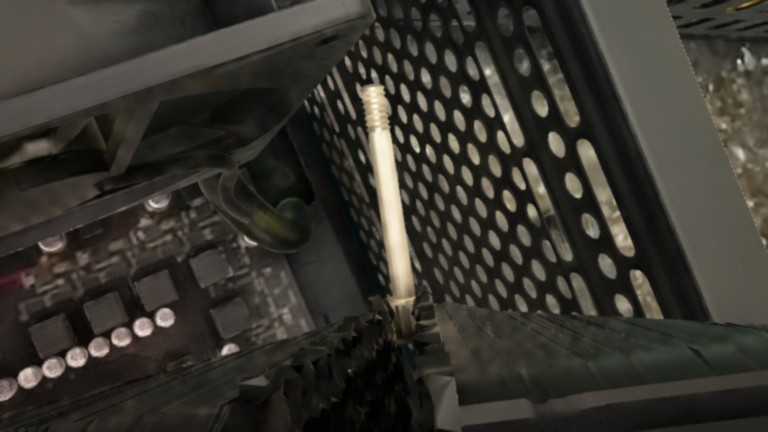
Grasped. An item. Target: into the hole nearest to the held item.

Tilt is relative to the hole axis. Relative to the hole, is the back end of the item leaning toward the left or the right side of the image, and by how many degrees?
Toward the left side, 14 degrees
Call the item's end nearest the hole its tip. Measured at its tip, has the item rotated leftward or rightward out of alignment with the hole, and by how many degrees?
Rightward, 14°
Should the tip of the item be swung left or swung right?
It should be swung left.
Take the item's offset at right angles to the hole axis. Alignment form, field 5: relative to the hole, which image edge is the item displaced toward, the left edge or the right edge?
Right edge
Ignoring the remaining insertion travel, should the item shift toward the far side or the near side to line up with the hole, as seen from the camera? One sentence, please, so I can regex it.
It should shift toward the far side.
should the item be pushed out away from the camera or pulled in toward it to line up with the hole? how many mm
pushed out away from the camera, 1 mm
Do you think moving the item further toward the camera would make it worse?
Yes
